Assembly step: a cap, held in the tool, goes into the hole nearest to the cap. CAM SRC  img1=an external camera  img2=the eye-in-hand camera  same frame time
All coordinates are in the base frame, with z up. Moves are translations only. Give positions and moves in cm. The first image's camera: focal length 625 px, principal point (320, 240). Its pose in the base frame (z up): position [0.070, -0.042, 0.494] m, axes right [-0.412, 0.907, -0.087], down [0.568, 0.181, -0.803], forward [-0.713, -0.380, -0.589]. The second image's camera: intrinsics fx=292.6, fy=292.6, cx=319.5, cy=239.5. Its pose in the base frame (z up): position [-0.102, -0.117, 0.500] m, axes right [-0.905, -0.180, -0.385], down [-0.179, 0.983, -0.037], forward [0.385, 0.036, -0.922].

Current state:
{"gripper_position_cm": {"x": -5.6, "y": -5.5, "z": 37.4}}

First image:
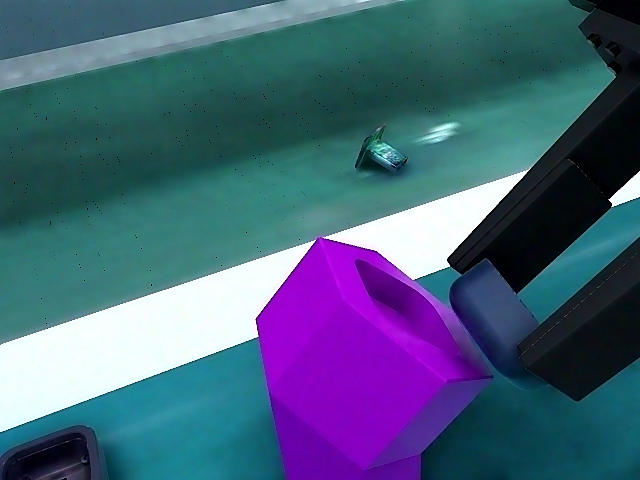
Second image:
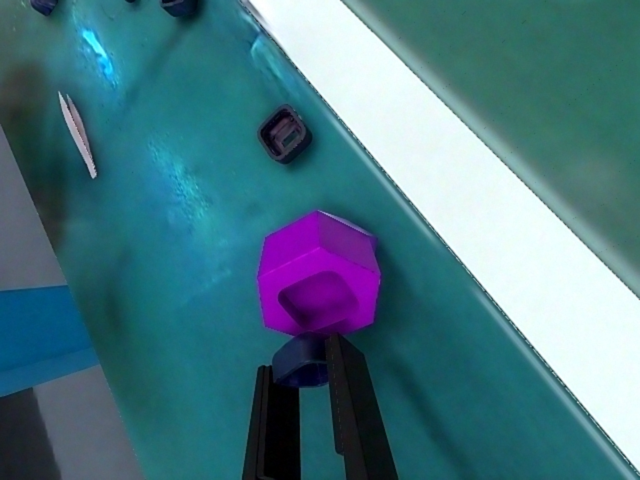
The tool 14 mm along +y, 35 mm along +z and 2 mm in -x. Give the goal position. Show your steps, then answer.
Now at {"x": -5.6, "y": -5.5, "z": 37.4}
Move by {"x": -0.2, "y": 1.4, "z": 3.5}
x: -5.6 - 0.2 = -5.8
y: -5.5 + 1.4 = -4.1
z: 37.4 + 3.5 = 40.9
Final answer: {"x": -5.8, "y": -4.1, "z": 40.9}
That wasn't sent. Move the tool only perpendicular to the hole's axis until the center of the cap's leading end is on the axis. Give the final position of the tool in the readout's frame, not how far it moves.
{"x": -6.2, "y": -7.4, "z": 38.3}
